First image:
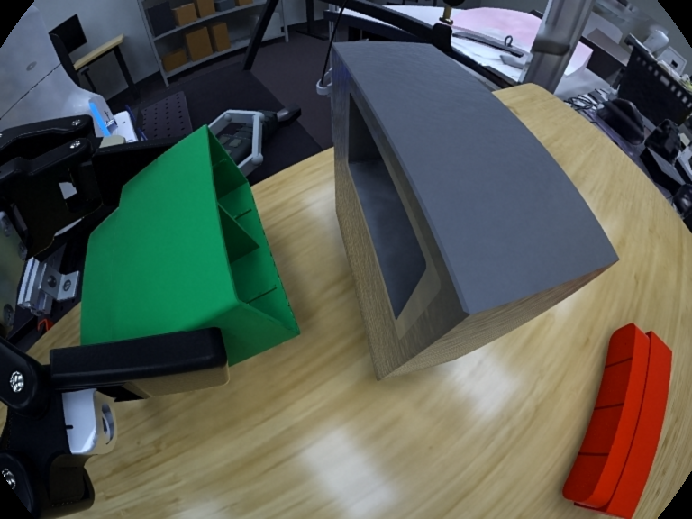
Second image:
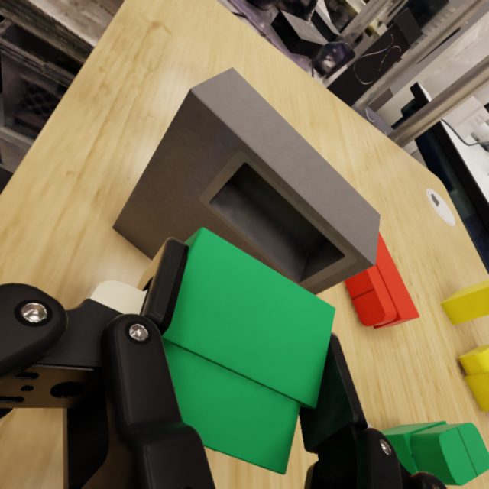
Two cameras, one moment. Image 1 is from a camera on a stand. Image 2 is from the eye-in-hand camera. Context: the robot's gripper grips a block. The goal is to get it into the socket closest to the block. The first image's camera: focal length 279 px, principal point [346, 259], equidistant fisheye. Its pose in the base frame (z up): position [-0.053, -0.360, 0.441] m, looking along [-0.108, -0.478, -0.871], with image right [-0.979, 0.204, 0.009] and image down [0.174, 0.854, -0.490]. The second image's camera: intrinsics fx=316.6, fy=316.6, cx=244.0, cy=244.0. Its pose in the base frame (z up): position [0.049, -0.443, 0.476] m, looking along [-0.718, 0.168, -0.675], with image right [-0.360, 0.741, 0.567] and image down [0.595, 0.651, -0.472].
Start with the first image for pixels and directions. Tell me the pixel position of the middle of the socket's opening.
[372, 194]
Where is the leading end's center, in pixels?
[243, 217]
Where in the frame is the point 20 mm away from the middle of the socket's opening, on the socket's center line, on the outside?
[302, 205]
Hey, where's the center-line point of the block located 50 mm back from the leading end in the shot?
[126, 294]
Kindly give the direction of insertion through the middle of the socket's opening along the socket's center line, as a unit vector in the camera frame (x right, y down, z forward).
[0.98, -0.17, 0.11]
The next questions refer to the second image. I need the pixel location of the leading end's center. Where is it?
[253, 279]
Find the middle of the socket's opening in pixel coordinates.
[274, 228]
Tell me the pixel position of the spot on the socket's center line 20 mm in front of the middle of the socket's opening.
[261, 253]
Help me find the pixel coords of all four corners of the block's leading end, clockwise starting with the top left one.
[173, 252], [202, 225], [337, 308], [289, 317]
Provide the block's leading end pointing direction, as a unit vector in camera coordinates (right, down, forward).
[0.32, -0.81, 0.49]
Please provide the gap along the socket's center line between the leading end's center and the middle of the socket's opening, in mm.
36.3 mm
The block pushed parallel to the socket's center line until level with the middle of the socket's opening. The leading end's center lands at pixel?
[278, 229]
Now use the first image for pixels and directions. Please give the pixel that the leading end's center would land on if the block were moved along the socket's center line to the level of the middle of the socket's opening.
[374, 195]
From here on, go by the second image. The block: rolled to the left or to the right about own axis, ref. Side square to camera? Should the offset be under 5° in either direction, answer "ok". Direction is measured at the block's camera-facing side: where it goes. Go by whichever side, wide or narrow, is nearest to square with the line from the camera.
Right
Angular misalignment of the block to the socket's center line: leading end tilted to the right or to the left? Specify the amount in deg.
Left, 7°
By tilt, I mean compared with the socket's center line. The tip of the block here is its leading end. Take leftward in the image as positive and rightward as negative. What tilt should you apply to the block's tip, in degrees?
-7°
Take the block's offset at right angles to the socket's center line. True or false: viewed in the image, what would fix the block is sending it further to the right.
False
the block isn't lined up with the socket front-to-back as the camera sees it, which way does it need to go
back, away from the camera
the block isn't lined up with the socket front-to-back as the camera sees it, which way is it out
forward, toward the camera
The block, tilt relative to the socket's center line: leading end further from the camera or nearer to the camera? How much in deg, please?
Nearer, 17°
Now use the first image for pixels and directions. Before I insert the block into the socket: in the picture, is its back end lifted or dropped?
Dropped
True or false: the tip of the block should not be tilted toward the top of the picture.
True
